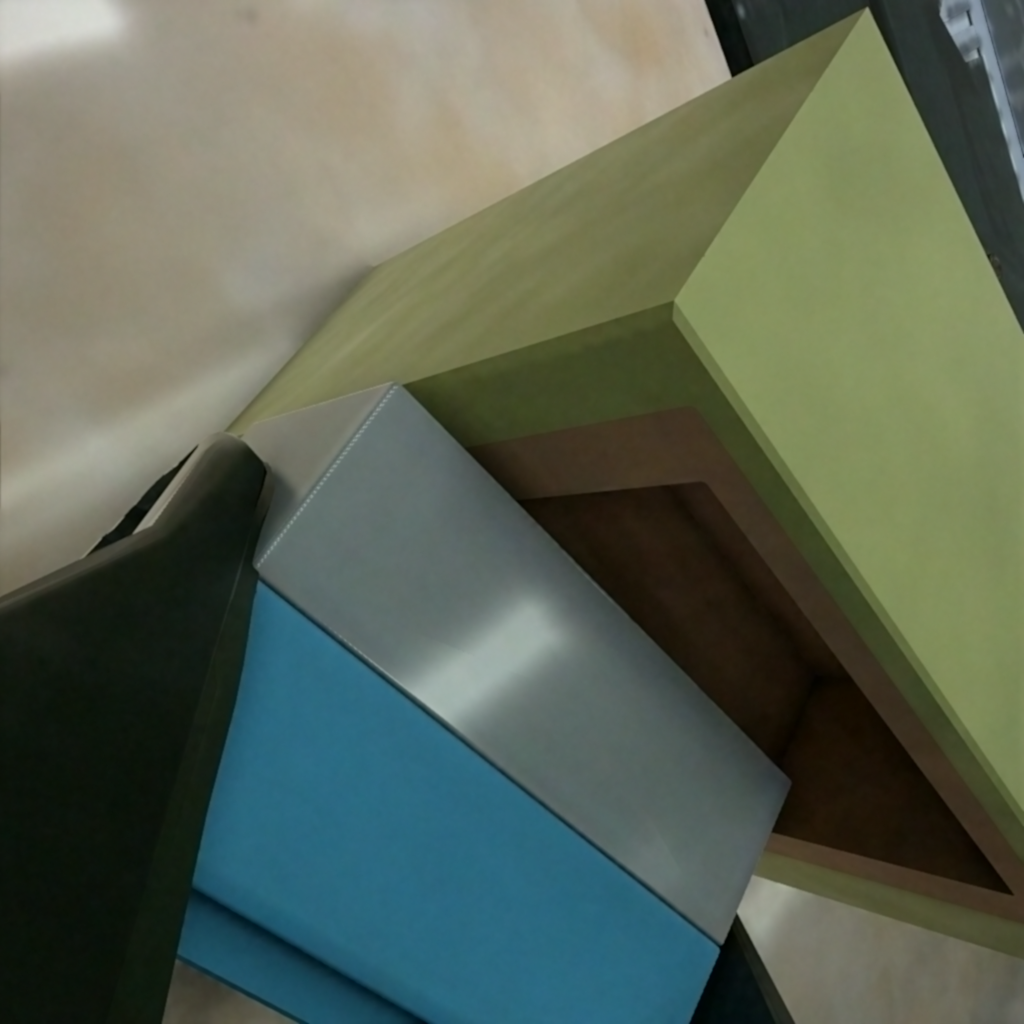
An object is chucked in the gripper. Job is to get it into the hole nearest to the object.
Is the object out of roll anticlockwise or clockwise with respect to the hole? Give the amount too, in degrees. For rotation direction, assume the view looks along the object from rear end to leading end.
Anticlockwise, 0.8°

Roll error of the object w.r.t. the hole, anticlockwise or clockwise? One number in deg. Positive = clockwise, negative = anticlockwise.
-0.8

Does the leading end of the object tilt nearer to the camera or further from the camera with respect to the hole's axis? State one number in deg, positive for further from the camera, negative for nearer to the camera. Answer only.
-3.6

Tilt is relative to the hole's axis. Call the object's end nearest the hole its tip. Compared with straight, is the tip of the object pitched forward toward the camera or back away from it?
The tip is pitched forward toward the camera.

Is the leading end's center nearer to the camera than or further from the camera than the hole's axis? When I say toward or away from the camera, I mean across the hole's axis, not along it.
Nearer

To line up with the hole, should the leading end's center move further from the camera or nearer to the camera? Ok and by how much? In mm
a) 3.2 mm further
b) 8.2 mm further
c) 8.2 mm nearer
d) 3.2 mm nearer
a

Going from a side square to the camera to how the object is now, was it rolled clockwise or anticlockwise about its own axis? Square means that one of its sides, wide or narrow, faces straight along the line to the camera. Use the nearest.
Clockwise
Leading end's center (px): [527, 603]
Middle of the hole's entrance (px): [735, 703]
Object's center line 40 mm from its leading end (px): [311, 956]
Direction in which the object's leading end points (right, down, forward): [0.50, -0.77, 0.39]
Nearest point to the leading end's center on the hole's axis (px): [723, 728]
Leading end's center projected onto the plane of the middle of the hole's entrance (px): [541, 581]
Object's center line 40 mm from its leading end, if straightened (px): [306, 955]
